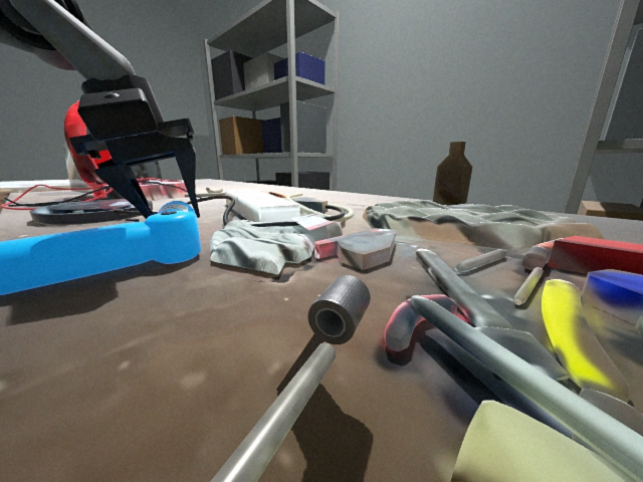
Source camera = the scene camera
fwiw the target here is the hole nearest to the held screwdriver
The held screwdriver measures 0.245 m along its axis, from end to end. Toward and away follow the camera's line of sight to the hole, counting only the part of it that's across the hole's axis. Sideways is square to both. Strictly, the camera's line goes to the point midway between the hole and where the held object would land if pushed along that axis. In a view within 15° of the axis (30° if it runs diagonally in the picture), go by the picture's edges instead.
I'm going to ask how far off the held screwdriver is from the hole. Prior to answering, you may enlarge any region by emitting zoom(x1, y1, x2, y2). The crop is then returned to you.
zoom(230, 270, 430, 470)
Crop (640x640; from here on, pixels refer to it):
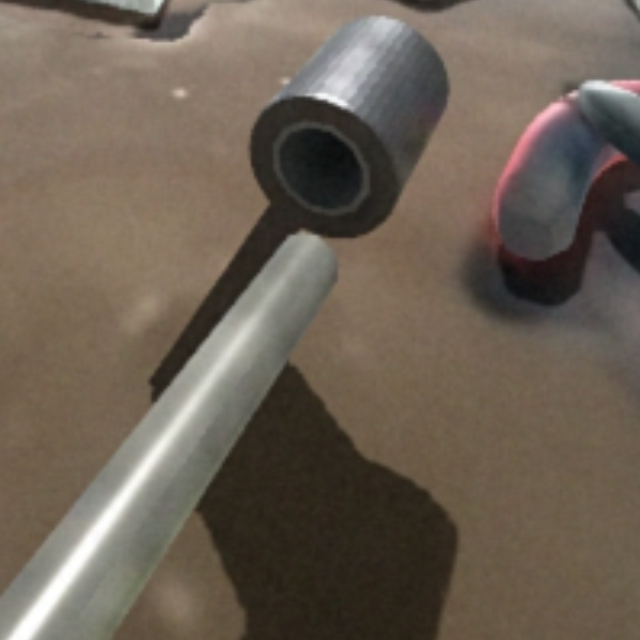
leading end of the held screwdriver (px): (309, 263)
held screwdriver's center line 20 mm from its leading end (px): (175, 449)
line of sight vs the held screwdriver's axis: 39.0°
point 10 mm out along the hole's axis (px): (275, 231)
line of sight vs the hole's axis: 40.4°
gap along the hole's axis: 14 mm
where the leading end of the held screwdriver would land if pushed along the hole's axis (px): (367, 168)

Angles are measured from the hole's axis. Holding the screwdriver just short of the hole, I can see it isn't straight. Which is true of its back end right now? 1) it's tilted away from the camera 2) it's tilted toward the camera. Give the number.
2

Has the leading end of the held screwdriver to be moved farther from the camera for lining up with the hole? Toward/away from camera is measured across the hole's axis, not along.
yes

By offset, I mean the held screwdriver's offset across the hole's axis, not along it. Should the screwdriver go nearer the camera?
No

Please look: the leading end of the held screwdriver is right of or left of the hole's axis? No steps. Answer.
right

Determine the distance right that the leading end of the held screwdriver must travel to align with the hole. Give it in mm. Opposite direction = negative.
-4
